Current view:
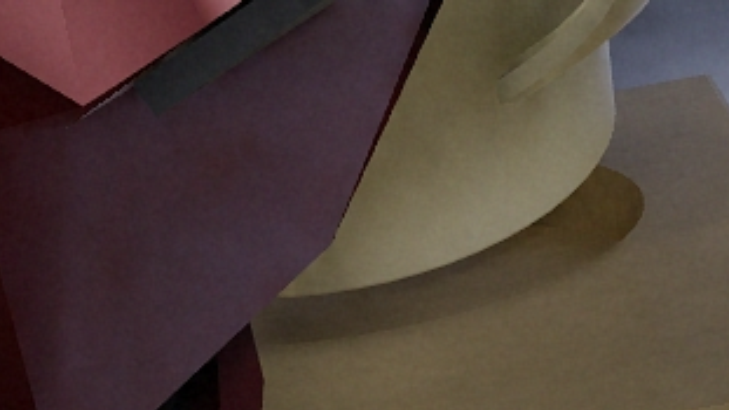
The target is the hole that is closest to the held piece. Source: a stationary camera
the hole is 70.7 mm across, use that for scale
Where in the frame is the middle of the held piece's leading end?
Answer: (349, 154)
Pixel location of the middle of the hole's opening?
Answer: (364, 243)
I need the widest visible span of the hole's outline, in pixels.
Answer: 565 px
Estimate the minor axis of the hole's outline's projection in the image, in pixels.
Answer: 165 px
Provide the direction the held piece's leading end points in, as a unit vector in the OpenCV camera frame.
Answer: [0.18, 0.83, 0.52]
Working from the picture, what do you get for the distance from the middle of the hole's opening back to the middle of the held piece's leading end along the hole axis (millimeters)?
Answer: 10.0 mm
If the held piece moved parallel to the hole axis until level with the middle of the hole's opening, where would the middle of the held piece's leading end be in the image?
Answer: (363, 228)
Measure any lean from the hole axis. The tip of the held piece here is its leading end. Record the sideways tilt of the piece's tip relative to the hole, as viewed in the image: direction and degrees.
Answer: Right, 2°
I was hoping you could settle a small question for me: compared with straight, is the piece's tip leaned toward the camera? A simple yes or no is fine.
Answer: No
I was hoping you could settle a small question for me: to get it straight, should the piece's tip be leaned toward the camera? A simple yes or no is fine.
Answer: Yes
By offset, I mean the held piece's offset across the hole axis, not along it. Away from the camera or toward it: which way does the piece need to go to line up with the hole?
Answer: toward
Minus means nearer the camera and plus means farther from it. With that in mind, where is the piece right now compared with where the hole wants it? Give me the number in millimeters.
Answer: +6.4 mm
